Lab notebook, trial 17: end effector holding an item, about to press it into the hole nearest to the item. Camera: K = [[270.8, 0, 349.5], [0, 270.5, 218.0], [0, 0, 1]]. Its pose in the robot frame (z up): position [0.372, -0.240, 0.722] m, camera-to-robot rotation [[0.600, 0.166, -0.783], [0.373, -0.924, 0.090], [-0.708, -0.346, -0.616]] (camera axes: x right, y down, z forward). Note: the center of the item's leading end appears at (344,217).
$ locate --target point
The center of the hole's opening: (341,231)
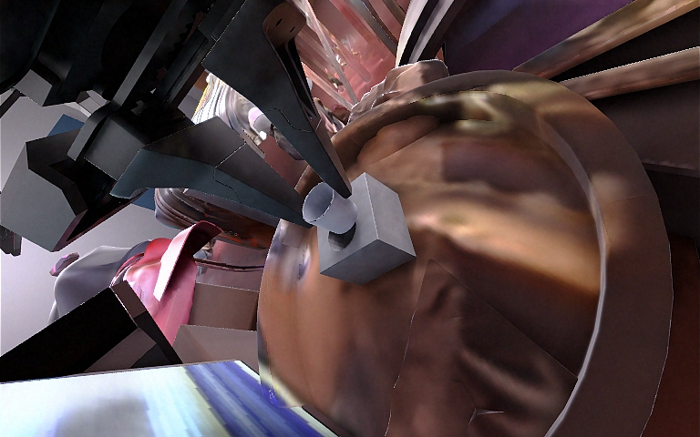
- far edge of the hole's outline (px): (331,226)
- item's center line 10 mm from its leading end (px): (331,209)
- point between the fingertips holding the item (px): (334,205)
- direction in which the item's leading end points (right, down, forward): [0.65, 0.40, 0.65]
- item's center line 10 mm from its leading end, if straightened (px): (330,210)
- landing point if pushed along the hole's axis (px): (351,221)

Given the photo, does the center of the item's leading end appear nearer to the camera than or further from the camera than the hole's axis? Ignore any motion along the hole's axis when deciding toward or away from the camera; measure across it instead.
nearer

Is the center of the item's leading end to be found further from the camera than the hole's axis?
no

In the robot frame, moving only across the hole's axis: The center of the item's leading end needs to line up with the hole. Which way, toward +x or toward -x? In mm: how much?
4.9 mm -x

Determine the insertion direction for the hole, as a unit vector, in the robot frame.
[0.00, 0.00, -1.00]

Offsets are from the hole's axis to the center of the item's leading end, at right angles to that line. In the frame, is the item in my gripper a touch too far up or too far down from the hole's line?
up

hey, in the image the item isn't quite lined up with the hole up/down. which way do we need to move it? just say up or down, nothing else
down

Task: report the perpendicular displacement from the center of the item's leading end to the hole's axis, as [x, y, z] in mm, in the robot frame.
[-4.9, -6.8, 0.0]

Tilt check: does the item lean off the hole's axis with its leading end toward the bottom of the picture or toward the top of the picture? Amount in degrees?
4° down

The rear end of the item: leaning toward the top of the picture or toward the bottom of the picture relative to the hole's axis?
up

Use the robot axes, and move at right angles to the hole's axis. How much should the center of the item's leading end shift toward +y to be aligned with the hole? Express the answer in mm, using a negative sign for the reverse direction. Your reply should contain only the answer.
-6.8
